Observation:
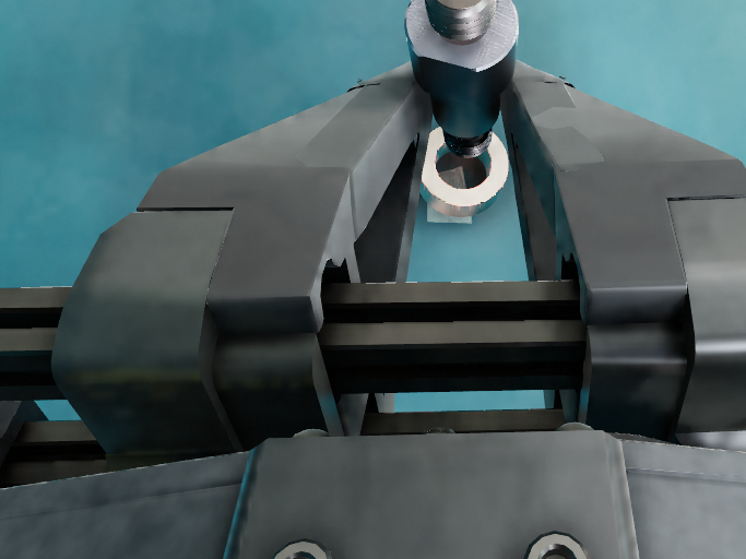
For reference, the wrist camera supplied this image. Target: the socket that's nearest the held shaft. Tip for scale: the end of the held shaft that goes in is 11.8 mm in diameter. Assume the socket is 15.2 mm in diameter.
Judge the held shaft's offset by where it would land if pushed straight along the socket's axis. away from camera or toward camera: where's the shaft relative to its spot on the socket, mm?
toward camera, 2.0 mm

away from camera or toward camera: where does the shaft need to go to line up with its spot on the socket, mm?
away from camera, 2.0 mm

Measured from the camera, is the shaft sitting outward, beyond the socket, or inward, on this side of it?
Inward

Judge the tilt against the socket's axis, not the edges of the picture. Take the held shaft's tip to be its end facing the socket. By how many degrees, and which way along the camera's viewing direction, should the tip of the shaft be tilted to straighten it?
4° toward the camera

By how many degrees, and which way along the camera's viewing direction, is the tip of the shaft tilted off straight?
4° away from the camera

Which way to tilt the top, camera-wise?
Away from the camera.

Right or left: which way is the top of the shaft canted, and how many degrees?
Left, 6 degrees

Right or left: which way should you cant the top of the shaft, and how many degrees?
Right, 6 degrees

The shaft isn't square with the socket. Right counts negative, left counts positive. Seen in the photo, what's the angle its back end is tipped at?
6°
